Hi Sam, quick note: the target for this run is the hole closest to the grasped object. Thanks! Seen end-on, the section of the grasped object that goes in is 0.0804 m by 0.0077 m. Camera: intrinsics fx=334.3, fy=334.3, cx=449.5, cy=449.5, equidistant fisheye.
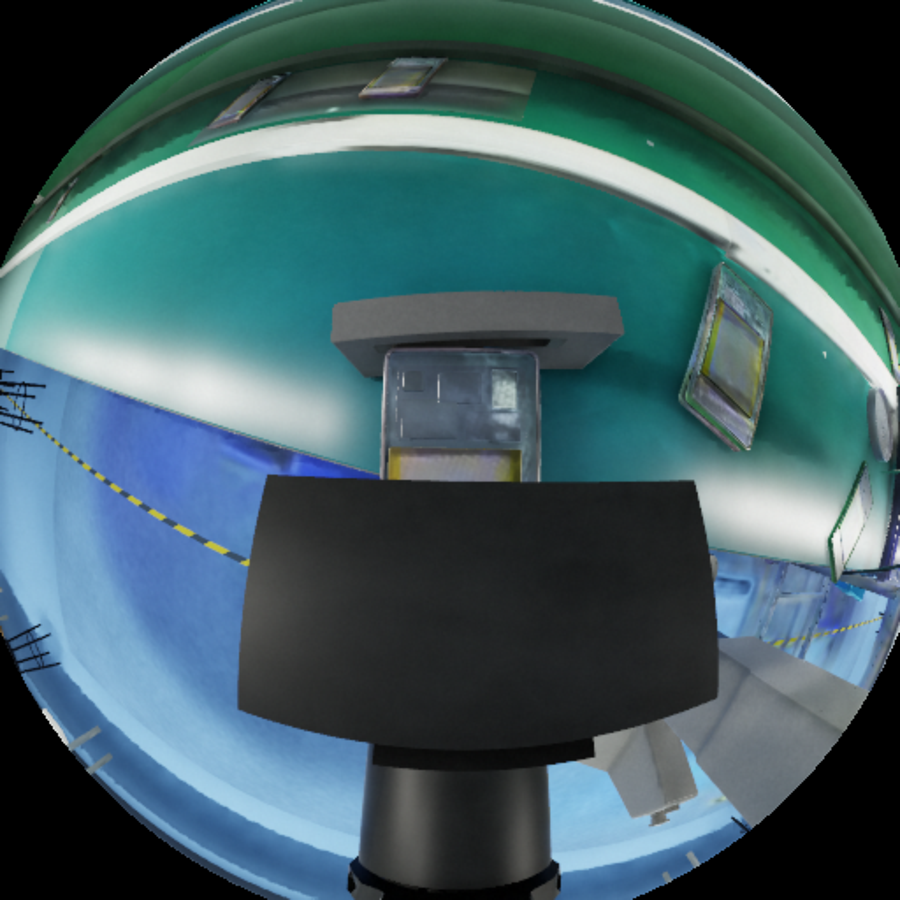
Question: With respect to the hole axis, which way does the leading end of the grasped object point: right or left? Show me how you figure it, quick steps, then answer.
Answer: Leading end at [462, 349]
50 mm back along its center line: [461, 444]
If it were straight, that would be at [468, 444]
The difference has a component of 7.4 px left
At about 2.0 px/mm, that's 7.4 / 2.0 = 3.7 mm
Its back end leans asin(3.7 / 50) = 4° that way, so its leading end points right
=> Right

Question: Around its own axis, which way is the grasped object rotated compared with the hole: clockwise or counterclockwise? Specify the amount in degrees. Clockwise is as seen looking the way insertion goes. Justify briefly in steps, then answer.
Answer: Across its leading end, its midline runs from [390, 349] to [534, 352]
Matched to the hole, that would run from [390, 349] to [534, 352]
So it's rolled about 0°
=> 0 deg

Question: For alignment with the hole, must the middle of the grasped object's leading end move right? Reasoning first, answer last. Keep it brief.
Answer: Leading end at [462, 349], hole at [471, 343]
Gap along the axis ≈ 2.9 mm
Pushed straight in, it lands at [462, 344]
Its miss has a component of 9.5 px left
Scale that way ≈ 1.91 px/mm
Offset = 9.5 / 1.91 = 5.0 mm
=> Yes
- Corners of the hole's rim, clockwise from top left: [390, 344], [551, 339], [546, 346], [394, 352]
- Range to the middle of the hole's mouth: 17.8 cm
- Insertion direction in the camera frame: [-0.05, -1.00, 0.07]
